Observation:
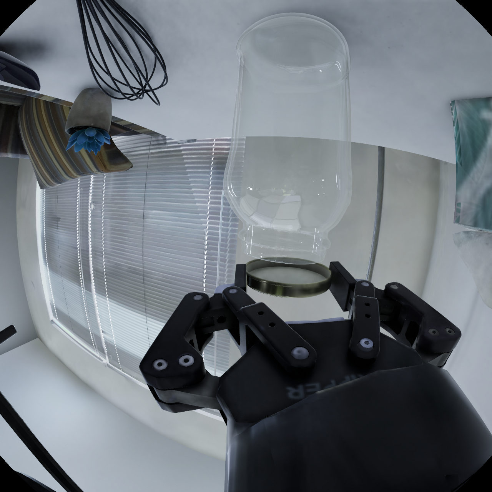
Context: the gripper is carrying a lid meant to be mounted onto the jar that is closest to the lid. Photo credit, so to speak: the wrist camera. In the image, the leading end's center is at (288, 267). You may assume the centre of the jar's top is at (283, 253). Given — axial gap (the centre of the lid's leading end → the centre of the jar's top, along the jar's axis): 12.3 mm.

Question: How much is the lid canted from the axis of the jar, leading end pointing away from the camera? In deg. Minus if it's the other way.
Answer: -2
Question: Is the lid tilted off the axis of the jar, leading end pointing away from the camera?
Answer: No
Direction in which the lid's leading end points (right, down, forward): [0.03, -0.98, -0.21]
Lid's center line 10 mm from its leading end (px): (287, 280)
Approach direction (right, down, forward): [0.08, -0.98, -0.18]
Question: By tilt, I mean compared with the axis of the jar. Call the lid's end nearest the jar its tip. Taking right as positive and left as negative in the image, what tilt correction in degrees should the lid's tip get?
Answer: 3°
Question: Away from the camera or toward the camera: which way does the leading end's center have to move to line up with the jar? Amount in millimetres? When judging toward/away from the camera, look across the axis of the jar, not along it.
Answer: Hard to tell from this view: probably between 20.0 mm toward and 5.0 mm toward. I'd look again from closer, or from another side.
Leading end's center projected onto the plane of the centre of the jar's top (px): (290, 251)
